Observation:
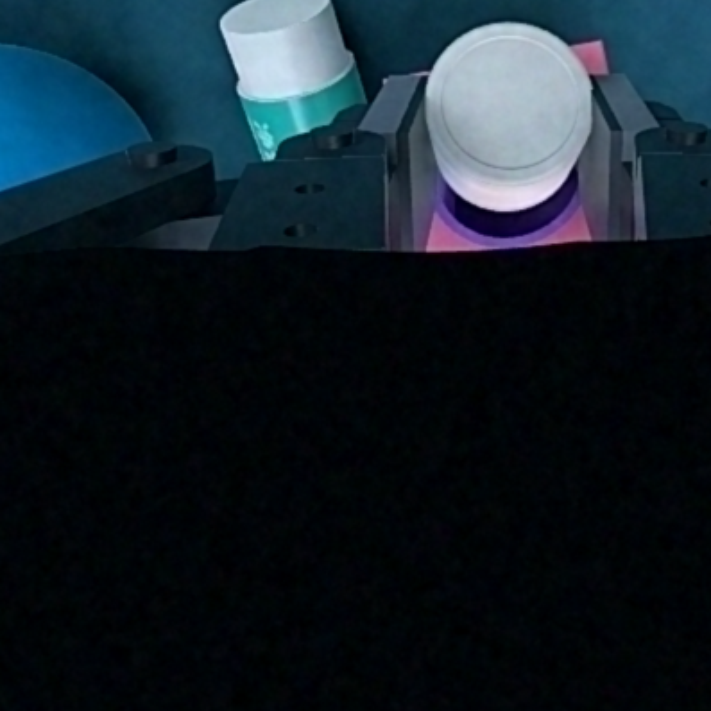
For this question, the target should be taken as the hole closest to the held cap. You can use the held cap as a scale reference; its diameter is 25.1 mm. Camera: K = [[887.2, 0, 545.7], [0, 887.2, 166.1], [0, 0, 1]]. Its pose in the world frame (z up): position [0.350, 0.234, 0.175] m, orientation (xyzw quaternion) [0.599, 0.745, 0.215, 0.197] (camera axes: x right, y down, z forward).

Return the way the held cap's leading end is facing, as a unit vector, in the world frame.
[0.71, 0.05, -0.70]
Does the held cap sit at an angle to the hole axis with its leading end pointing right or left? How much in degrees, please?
left, 5°
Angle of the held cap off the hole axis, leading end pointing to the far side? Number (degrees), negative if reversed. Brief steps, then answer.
Leading end at [505, 140]
20 mm back along its center line: [508, 111]
If it were straight, that would be at [485, 82]
The difference has a component of 31.9 px to the near side
At about 5.58 px/mm, that's 31.9 / 5.58 = 5.7 mm
Its back end leans asin(5.7 / 20) = 17° that way, so its leading end points to the far side
Answer: 17
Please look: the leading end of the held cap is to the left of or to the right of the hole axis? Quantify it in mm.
right, 1.2 mm
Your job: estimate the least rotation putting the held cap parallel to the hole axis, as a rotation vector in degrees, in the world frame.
[9, -12, 9]
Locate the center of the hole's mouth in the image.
[508, 170]
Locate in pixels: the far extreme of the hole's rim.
[488, 110]
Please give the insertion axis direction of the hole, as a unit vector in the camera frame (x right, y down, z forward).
[0.11, 0.42, 0.90]
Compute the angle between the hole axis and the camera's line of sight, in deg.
26°
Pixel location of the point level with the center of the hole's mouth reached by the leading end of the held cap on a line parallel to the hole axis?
[508, 150]
